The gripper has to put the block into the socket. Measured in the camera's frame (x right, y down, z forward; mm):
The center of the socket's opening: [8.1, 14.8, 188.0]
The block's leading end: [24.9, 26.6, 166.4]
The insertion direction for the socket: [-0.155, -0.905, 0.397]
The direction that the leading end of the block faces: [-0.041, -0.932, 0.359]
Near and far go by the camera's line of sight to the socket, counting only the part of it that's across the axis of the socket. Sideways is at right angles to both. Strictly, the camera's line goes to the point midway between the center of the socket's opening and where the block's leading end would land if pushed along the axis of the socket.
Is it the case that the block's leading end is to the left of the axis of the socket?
No
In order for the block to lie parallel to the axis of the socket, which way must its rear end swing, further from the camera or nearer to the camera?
Nearer
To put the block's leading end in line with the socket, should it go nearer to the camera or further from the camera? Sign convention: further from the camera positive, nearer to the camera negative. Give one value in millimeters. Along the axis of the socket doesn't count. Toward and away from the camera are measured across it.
13.0
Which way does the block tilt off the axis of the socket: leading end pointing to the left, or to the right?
Right
